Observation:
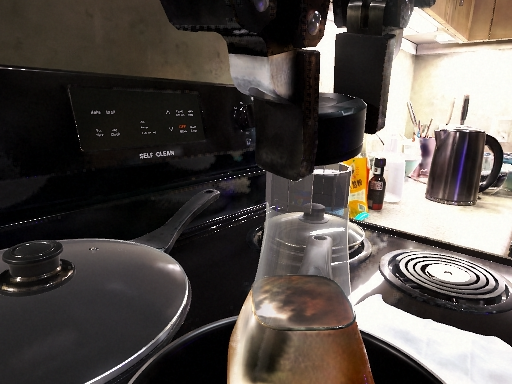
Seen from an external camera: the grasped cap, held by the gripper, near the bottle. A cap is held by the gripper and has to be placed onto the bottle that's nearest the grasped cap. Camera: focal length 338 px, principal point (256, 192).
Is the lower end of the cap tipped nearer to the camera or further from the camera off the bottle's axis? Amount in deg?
13 degrees further
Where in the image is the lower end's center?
(310, 150)
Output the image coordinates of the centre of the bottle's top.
(309, 165)
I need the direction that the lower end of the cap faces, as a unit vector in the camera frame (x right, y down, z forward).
[0.05, 0.88, 0.46]
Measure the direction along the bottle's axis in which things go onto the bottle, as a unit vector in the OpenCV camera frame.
[-0.02, 0.97, 0.25]
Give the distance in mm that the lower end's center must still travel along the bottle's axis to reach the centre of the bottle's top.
6.2 mm
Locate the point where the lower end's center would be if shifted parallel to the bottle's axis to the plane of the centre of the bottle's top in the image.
(309, 165)
